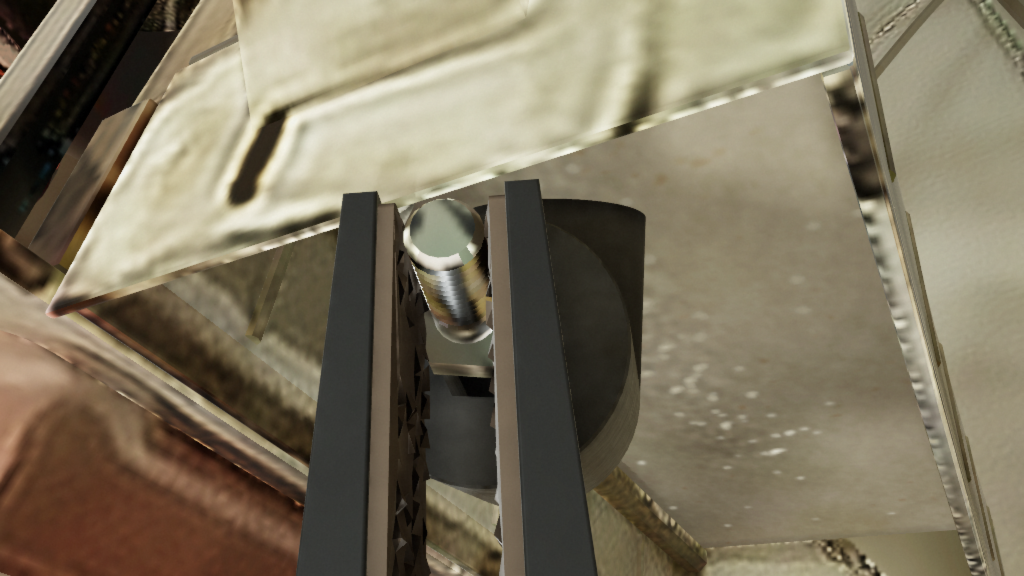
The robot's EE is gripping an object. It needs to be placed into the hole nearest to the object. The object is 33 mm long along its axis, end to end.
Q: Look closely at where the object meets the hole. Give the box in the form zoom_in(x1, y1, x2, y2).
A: zoom_in(310, 170, 610, 470)
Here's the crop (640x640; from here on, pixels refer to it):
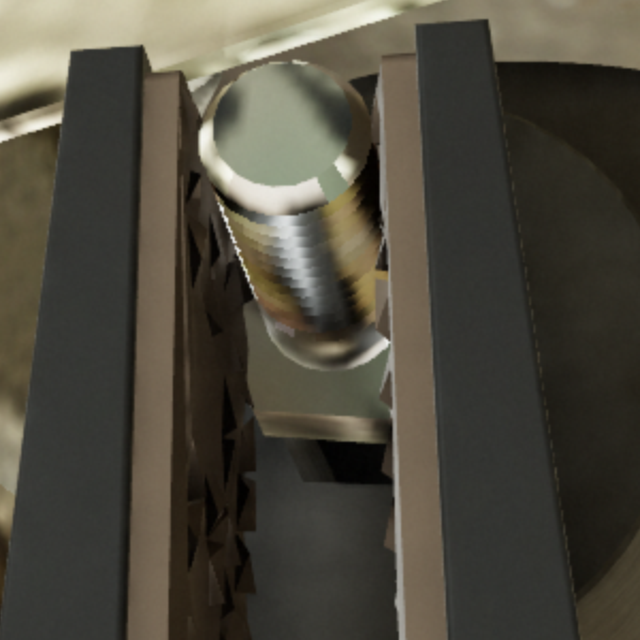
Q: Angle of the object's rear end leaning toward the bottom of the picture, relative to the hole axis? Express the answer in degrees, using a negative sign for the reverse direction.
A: -4
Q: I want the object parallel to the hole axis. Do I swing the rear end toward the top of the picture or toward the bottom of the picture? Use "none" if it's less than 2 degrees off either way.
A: Down
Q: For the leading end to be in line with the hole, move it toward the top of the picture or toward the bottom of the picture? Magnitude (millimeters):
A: 0 mm
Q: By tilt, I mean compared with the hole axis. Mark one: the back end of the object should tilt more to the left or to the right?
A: left
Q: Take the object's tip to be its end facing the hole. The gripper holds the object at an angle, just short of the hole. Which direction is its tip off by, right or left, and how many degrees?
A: Left, 7 degrees
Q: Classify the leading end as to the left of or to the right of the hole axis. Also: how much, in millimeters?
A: Left, 1 mm
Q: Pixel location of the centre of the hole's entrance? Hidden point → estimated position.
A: (378, 369)
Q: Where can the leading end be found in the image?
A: (342, 337)
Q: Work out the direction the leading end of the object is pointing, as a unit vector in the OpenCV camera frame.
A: [0.06, 0.40, 0.92]
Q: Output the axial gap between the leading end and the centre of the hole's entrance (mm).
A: 8 mm
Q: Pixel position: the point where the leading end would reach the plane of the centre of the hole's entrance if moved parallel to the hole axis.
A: (366, 366)
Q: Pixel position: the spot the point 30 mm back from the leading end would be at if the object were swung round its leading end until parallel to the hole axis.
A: (226, 191)
